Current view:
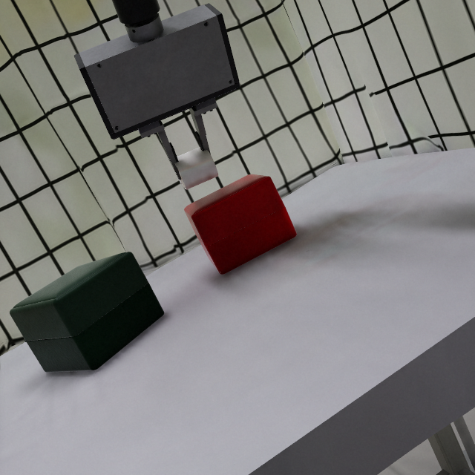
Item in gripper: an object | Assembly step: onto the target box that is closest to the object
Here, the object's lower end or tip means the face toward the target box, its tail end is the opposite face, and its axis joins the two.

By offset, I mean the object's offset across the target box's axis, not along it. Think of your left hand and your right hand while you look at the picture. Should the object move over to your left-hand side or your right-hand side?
It should move over to the right-hand side.

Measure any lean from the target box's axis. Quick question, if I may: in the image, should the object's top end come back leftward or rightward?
It should come back 5° leftward.

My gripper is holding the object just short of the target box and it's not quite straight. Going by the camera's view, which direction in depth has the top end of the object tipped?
Toward the camera

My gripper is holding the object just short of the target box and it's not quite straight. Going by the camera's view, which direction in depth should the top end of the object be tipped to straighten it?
Away from the camera

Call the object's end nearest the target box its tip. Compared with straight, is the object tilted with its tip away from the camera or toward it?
It's tilted with its tip away from the camera.
